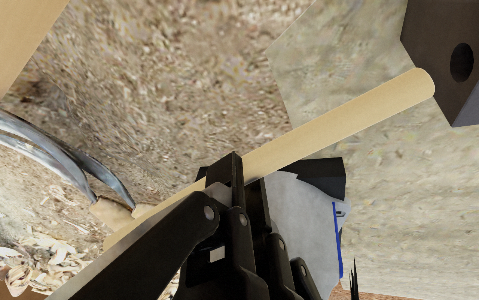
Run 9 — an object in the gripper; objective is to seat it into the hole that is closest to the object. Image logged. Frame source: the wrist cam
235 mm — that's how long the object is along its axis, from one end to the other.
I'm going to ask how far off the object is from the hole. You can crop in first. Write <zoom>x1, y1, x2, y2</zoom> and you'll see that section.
<zoom>229, 0, 479, 250</zoom>
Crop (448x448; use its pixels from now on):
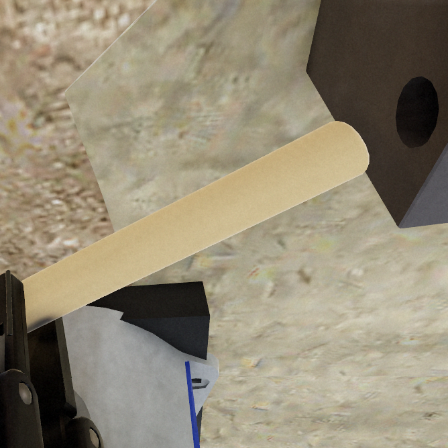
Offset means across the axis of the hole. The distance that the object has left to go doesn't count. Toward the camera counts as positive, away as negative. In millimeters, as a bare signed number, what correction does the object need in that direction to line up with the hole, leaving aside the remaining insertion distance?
-4.6
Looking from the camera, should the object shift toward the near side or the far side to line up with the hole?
Far side
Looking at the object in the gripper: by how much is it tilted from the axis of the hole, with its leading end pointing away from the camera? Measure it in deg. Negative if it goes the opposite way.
-2
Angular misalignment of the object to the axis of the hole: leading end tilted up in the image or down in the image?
up
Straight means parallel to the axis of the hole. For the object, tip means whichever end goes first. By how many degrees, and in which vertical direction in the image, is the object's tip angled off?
22° up
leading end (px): [353, 144]
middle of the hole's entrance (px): [415, 113]
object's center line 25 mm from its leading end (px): [241, 202]
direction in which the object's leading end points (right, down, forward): [0.79, -0.46, -0.41]
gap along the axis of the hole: 13.5 mm
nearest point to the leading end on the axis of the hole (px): [343, 128]
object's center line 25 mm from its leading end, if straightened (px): [231, 166]
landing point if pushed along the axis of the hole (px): [429, 130]
